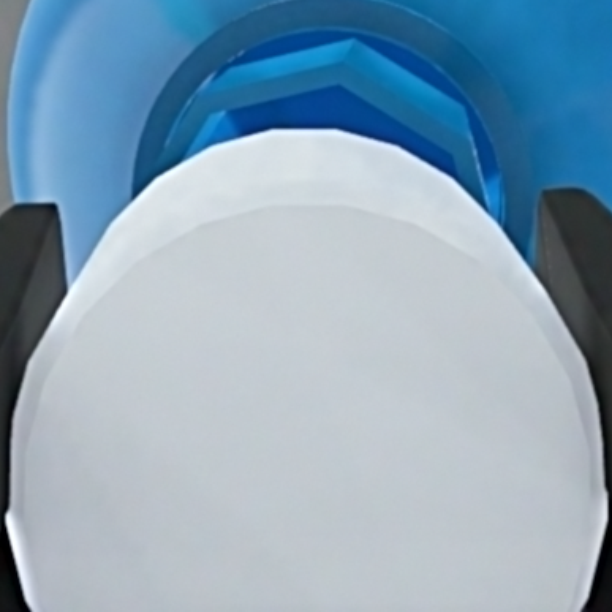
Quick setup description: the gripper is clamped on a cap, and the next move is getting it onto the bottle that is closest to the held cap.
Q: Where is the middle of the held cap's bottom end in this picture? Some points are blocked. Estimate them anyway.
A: (303, 375)
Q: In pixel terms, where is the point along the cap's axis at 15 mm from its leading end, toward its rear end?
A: (306, 441)
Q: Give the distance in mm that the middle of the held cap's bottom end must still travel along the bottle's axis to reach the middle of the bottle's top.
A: Can't tell exactly from nearly end-on: roughly 0 to 10 mm. A look from the side would settle it.
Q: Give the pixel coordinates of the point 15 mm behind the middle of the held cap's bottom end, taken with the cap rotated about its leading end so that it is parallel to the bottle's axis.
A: (286, 445)
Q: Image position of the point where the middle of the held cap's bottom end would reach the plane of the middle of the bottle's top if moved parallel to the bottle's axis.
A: (307, 362)
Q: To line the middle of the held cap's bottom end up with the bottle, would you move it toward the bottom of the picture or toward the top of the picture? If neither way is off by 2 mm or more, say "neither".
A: Up
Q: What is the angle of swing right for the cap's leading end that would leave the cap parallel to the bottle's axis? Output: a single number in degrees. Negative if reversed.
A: +4
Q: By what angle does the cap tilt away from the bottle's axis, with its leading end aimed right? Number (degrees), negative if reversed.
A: -4
